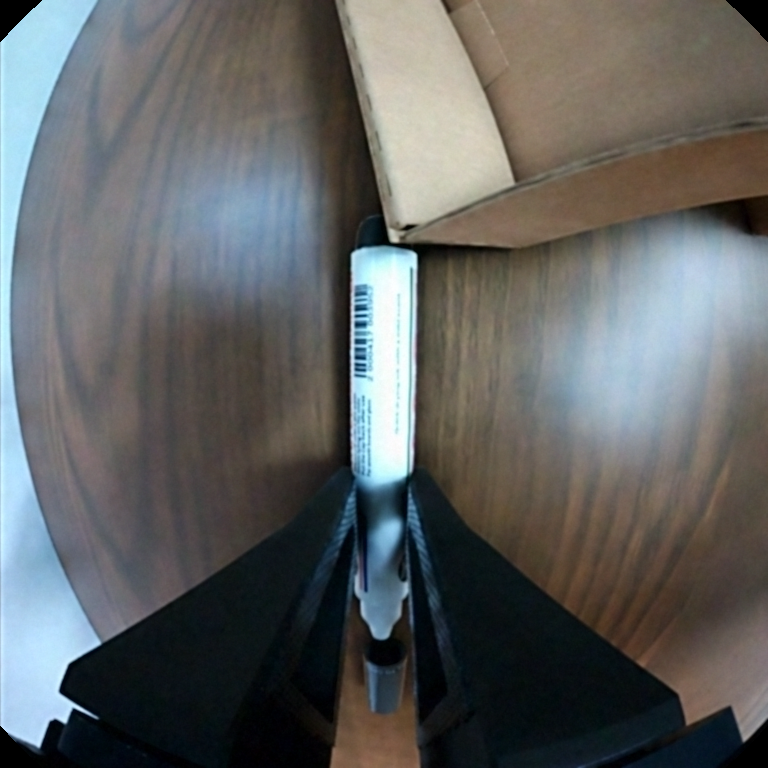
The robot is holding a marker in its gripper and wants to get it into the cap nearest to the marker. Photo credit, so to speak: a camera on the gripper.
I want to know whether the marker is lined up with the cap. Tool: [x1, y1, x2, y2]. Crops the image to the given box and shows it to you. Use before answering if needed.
[310, 580, 420, 690]
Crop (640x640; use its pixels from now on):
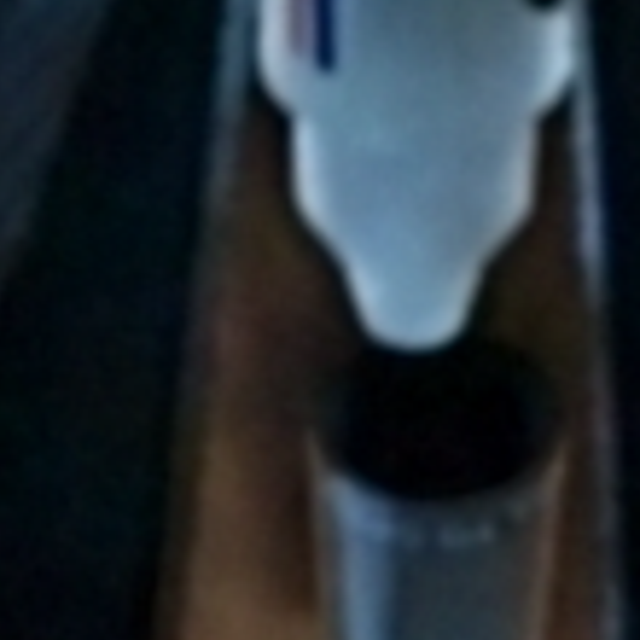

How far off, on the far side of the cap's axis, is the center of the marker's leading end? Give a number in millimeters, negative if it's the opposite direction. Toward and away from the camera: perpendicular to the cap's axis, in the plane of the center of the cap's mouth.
-0.5

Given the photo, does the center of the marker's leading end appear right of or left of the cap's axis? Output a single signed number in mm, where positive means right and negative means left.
-1.5

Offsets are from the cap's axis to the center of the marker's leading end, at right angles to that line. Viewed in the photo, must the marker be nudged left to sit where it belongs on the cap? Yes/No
No
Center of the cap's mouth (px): x=438, y=413
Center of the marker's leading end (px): x=413, y=380
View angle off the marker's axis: 40.3°
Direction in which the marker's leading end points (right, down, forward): [-0.01, 0.99, 0.13]
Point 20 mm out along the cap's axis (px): x=442, y=200
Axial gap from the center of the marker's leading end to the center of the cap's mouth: 4.0 mm
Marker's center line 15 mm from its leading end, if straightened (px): x=415, y=218
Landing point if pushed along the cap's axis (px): x=412, y=419
